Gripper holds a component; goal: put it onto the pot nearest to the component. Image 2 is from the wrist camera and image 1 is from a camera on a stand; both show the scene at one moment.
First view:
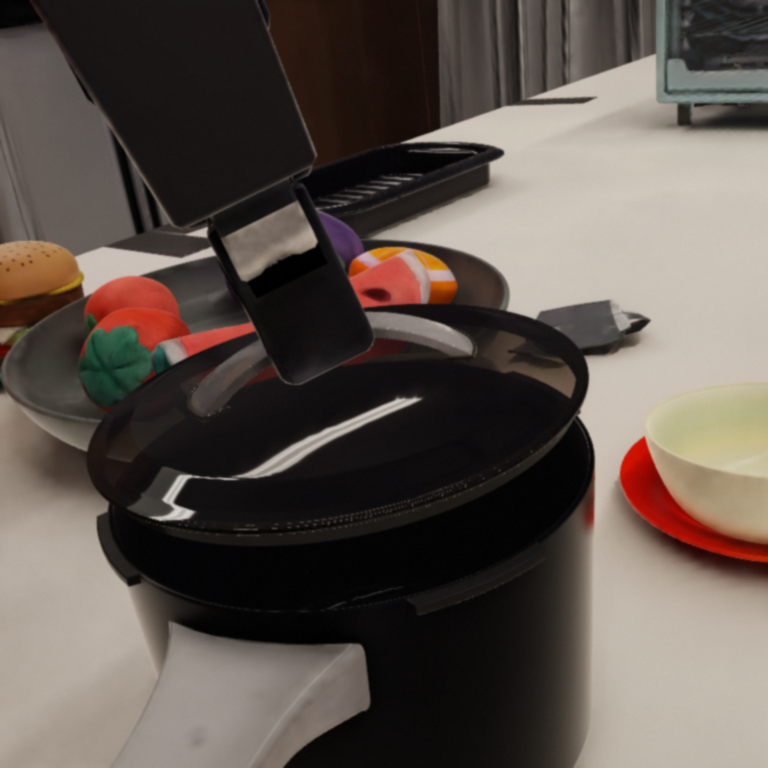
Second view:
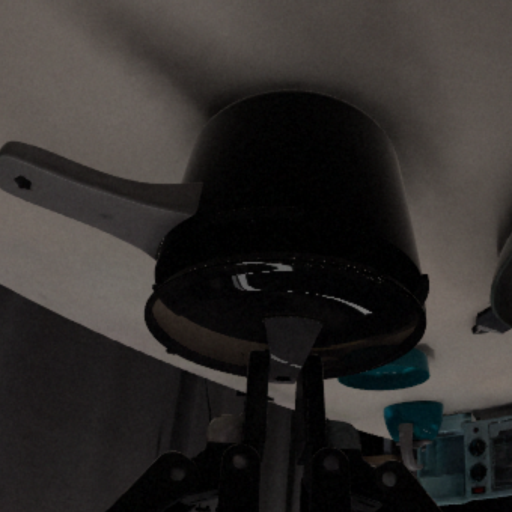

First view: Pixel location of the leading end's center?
(339, 410)
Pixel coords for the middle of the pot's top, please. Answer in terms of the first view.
(348, 457)
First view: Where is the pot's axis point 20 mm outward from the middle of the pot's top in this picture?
(336, 380)
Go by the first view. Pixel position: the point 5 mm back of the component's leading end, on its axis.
(336, 390)
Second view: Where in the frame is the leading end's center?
(284, 328)
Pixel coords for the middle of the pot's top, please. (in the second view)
(287, 301)
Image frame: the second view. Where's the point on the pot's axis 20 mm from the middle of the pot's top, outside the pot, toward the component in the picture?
(285, 345)
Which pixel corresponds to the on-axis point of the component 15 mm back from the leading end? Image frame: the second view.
(283, 363)
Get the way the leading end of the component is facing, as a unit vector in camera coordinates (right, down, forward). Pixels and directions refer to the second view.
[0.05, -0.84, 0.54]
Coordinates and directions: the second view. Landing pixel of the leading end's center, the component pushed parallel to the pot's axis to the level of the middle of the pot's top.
(286, 300)
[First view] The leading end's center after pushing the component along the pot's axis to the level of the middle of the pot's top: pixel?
(347, 458)
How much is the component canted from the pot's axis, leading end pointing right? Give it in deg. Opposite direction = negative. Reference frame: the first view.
2
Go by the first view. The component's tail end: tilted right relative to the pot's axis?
No
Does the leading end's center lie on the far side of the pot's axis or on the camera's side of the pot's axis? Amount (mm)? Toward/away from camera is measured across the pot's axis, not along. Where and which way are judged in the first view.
1 mm to the camera's side
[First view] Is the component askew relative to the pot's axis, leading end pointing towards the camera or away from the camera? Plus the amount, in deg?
1° towards
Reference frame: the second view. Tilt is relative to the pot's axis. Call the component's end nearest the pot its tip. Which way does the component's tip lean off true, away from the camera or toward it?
Away
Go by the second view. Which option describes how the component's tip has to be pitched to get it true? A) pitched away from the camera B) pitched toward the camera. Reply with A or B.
B
